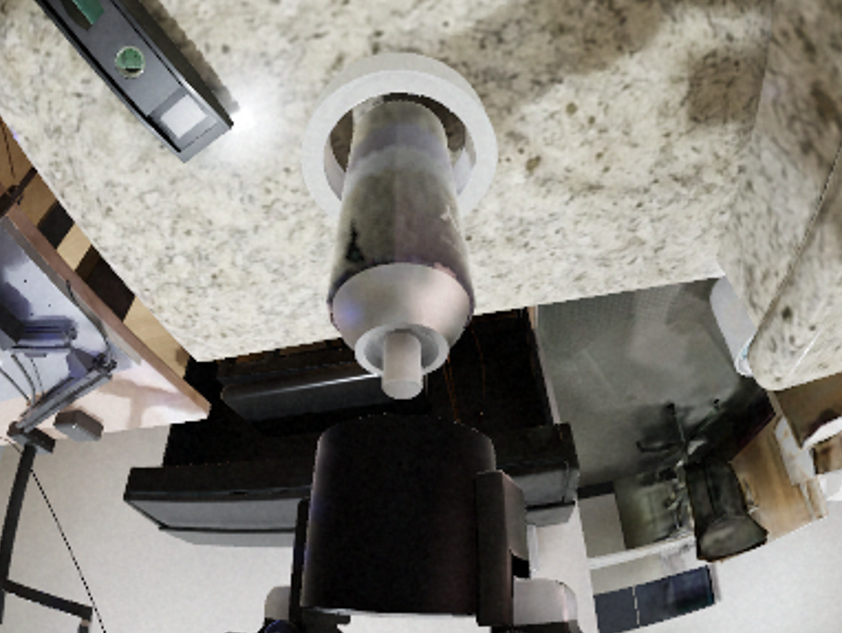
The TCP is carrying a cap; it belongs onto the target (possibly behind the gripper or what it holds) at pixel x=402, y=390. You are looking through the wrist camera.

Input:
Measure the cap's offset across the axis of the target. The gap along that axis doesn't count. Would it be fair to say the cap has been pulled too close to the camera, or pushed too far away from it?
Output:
pushed
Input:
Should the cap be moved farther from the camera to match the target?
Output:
No
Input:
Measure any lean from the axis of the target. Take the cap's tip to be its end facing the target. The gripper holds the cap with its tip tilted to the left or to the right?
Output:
The tip is tilted to the right.
